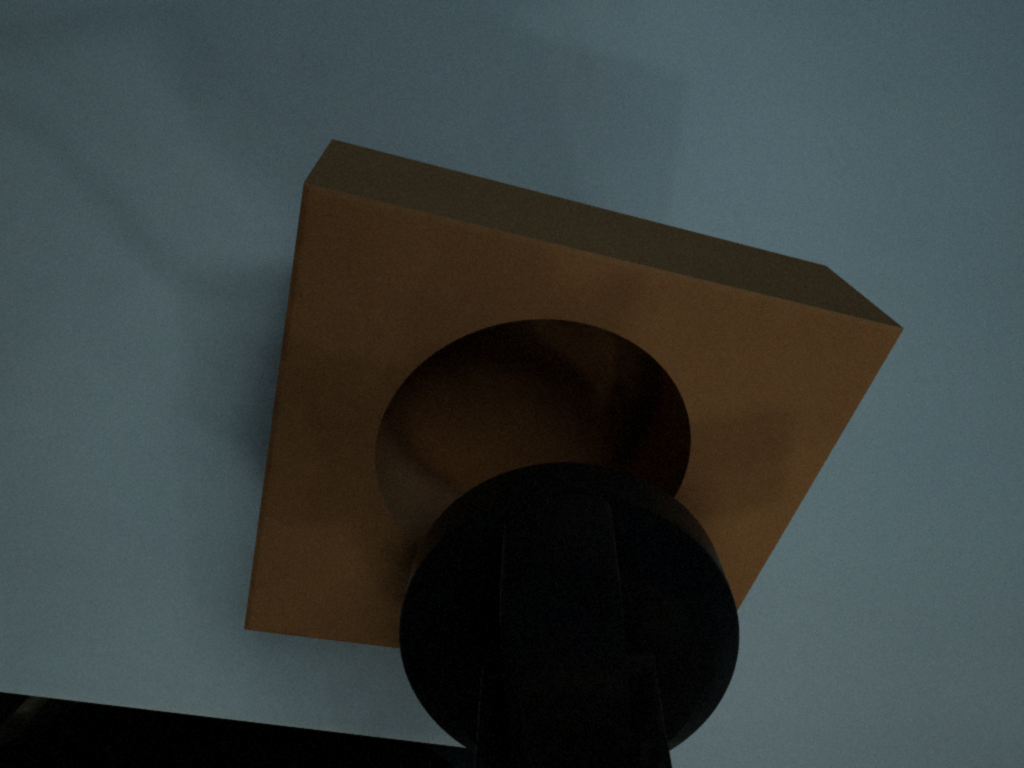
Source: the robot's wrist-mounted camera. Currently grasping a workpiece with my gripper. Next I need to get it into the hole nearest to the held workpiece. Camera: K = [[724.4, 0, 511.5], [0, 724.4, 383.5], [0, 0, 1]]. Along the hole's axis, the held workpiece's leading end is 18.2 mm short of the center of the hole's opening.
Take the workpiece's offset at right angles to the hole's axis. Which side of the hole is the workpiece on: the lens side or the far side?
the far side

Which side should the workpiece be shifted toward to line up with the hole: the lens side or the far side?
the lens side

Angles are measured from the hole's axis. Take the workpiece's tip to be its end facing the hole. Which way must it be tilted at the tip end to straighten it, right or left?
left

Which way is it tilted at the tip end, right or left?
right

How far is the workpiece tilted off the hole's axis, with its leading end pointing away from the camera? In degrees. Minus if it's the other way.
12

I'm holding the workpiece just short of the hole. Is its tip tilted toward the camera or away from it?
Away from the camera.

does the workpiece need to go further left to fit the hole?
yes

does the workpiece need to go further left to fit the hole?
yes

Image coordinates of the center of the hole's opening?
(534, 462)

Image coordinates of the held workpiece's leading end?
(565, 603)

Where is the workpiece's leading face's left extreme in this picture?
(412, 621)

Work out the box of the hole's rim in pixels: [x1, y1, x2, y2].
[376, 319, 690, 577]

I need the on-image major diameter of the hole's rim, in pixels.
317

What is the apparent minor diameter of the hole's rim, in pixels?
255

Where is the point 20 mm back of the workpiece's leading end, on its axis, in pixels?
(567, 661)

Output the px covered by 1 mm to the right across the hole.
4.1

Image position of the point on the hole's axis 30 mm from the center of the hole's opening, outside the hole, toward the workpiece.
(549, 549)

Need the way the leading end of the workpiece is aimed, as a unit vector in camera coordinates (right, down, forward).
[0.04, -0.33, 0.94]

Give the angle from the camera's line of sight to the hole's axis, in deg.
37

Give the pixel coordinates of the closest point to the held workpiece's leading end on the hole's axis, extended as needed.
(543, 511)

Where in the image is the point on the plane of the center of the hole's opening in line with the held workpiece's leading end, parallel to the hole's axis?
(555, 550)
